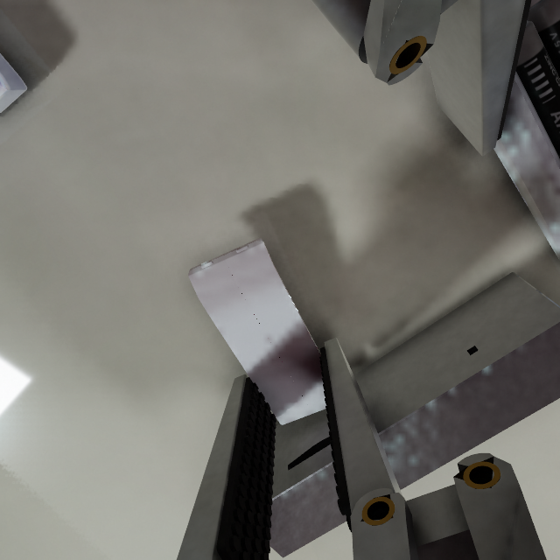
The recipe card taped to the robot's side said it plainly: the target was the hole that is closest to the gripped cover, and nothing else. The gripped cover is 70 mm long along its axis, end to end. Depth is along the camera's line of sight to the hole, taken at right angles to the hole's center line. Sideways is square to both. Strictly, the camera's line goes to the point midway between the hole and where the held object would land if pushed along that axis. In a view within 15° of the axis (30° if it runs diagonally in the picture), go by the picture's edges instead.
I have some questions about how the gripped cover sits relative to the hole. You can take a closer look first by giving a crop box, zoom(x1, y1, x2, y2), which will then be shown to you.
zoom(110, 210, 400, 500)
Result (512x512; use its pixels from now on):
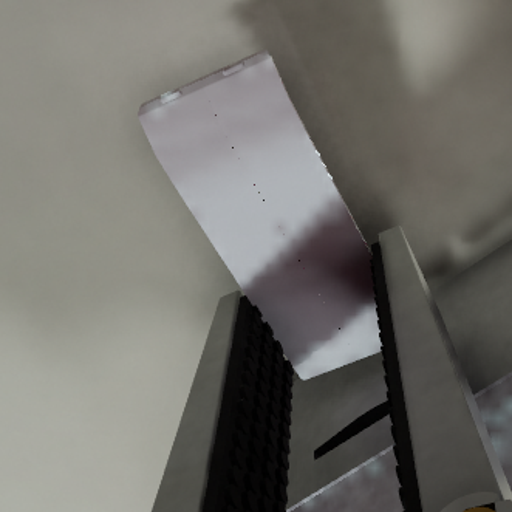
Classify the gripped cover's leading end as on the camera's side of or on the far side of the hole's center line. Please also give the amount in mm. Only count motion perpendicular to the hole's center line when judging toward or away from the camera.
11.8 mm to the far side
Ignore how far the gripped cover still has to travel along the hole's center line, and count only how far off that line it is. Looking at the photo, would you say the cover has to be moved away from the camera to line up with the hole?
No
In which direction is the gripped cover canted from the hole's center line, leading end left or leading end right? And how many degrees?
9.3° left
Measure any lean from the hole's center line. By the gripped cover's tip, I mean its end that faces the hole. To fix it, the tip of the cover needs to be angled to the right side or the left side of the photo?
It needs to be angled to the right side.
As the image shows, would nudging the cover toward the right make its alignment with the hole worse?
Yes
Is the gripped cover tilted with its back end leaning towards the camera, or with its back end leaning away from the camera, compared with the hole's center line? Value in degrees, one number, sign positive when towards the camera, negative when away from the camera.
11.9
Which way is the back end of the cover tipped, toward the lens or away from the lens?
Toward the lens
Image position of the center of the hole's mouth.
(367, 419)
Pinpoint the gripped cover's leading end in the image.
(358, 356)
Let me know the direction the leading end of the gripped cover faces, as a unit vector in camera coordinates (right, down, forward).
[0.41, 0.79, 0.46]
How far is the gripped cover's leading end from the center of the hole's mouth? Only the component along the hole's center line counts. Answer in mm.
4.1 mm
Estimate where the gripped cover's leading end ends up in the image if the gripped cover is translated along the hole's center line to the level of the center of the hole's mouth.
(369, 369)
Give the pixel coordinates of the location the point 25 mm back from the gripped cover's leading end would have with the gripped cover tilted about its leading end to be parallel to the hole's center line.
(283, 274)
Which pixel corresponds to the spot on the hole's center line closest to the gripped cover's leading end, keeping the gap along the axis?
(354, 406)
